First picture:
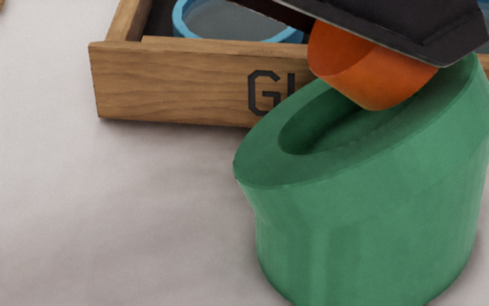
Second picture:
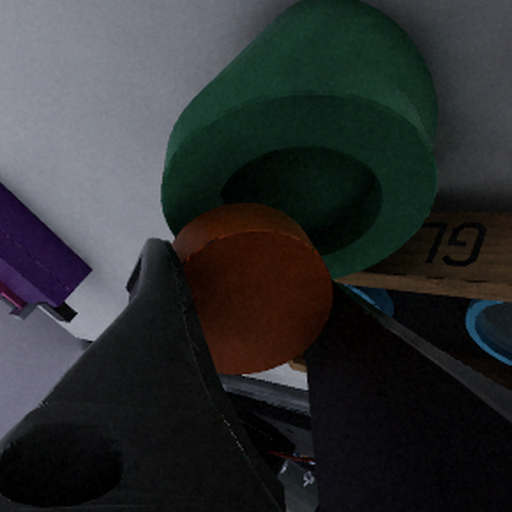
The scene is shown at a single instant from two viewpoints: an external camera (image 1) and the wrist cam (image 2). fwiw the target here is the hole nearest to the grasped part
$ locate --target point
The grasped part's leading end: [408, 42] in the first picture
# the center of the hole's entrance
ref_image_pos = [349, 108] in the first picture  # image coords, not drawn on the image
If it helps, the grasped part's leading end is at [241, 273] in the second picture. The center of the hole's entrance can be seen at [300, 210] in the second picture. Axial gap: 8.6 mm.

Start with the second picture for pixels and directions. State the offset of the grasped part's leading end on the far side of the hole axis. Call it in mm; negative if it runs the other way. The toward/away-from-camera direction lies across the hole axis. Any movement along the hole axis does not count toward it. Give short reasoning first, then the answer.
The second picture: leading end at [241, 273], hole at [300, 210]
The first picture: leading end at [408, 42], hole at [349, 108]
Let g be the gap along the axis, d the offset away from the second picture's camera, and s the offset to the right in the second picture
s ≈ -14.6 mm
In the second picture it looks 13.2 mm out along the axis: 0.74 g + 0.67 d + 0.06 s = 13.2
In the first picture it looks 18.5 mm across the axis (right is positive): 0.7 d - 0.71 s = 18.5
Solving: g = 8.5 mm, d = 11.6 mm
Final answer: 11.6

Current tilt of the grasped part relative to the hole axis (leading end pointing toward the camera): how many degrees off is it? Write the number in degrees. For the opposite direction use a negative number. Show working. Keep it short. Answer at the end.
If it were straight, the grasped part would be seen about 55° from end-on
It's seen about 31° from end-on
Its rear end leans 55 - 31 = 24° toward the camera, so its leading end points away from the camera
Final answer: -24

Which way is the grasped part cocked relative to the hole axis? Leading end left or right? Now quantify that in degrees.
left, 11°
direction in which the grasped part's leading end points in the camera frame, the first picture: [0.77, 0.48, 0.42]
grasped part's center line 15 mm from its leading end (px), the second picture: [251, 308]
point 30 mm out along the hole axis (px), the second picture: [312, 326]
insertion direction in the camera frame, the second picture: [-0.06, -0.79, 0.62]
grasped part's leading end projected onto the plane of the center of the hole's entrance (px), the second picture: [240, 245]
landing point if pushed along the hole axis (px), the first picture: [423, 74]

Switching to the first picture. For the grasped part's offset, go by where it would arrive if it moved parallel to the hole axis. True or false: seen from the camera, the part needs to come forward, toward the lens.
False
